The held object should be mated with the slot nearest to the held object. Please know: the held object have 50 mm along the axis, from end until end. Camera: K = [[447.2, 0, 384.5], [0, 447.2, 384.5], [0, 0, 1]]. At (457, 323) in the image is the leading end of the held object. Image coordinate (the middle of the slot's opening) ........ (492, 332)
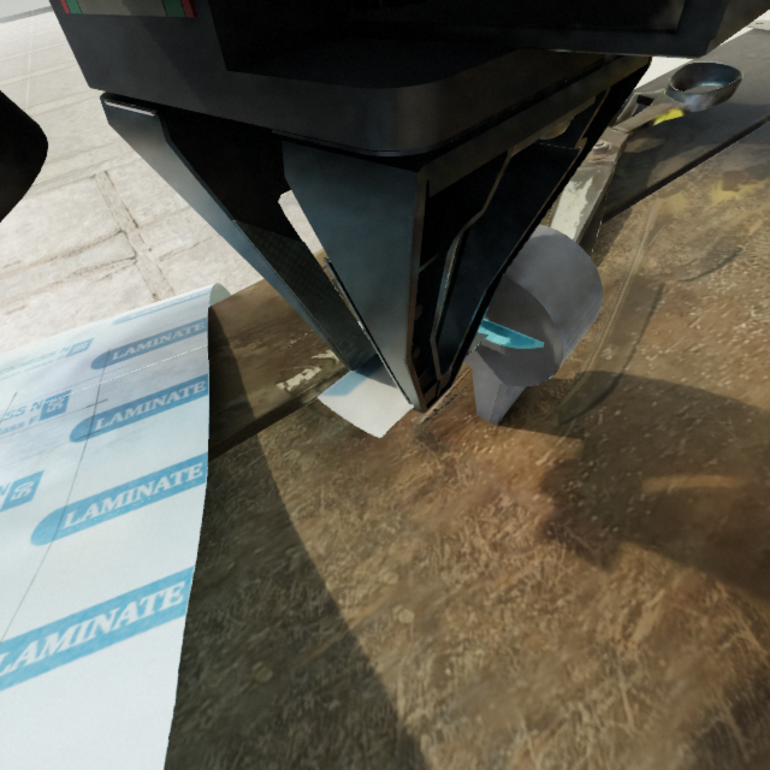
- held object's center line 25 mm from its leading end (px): (407, 366)
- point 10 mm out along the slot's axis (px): (475, 351)
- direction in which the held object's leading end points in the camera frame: [0.65, -0.56, 0.51]
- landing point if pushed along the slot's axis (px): (465, 315)
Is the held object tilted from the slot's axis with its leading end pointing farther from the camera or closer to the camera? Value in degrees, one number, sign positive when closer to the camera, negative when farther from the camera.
-5
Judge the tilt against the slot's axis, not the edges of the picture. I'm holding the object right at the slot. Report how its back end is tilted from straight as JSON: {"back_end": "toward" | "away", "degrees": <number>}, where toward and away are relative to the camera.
{"back_end": "toward", "degrees": 5}
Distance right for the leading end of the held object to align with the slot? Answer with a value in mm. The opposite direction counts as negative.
+9.9
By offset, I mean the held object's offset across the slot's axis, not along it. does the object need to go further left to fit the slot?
no
